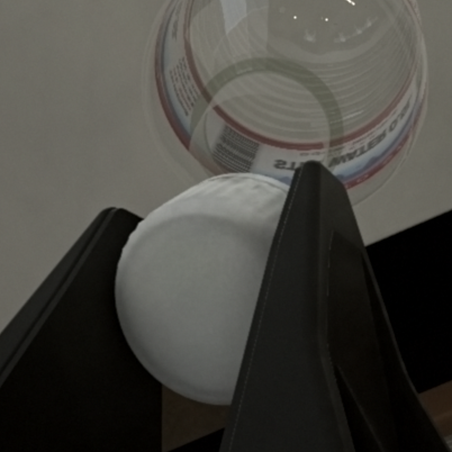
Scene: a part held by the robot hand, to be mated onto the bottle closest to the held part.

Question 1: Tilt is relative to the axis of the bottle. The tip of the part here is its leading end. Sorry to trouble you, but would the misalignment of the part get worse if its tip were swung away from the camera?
Yes

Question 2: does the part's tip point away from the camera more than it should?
yes

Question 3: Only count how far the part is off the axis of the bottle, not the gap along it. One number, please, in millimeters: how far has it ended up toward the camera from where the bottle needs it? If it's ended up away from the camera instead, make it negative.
-3 mm

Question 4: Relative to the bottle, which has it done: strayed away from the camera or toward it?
away

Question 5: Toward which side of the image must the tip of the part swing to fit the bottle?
Left

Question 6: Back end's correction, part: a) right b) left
a

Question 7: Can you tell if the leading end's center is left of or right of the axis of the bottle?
Right

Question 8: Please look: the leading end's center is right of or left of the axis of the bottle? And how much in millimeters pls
Right, 4 mm
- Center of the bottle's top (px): (265, 134)
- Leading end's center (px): (246, 271)
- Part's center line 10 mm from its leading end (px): (222, 293)
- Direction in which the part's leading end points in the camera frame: [0.32, -0.16, 0.93]
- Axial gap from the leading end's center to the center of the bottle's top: 47 mm
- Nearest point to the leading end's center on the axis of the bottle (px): (226, 247)
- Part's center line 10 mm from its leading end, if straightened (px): (235, 307)
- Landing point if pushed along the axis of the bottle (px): (280, 152)
